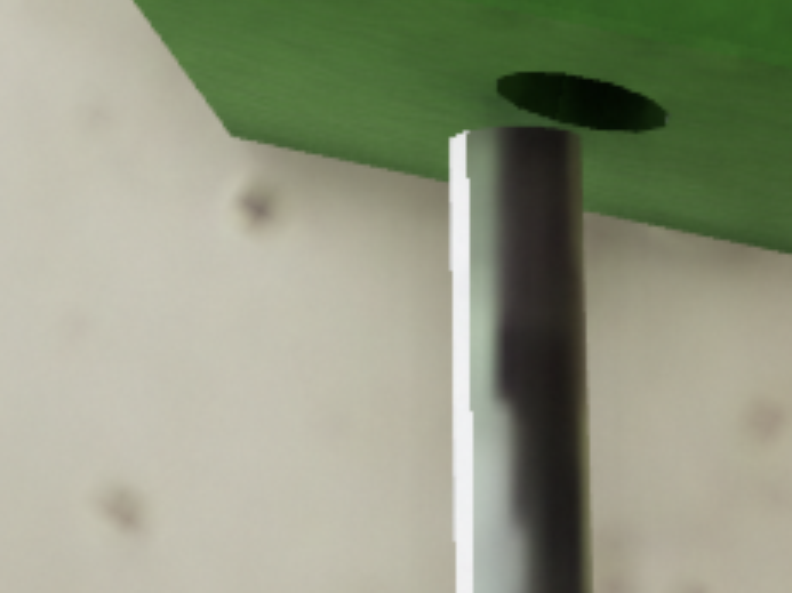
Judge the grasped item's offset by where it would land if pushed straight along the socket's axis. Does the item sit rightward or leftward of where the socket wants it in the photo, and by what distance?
Leftward, 4 mm

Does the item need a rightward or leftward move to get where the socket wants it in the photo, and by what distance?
Rightward, 4 mm

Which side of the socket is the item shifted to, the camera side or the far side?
The far side, 5 mm.

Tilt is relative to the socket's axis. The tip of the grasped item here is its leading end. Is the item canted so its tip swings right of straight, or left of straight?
Left

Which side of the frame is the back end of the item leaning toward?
Right
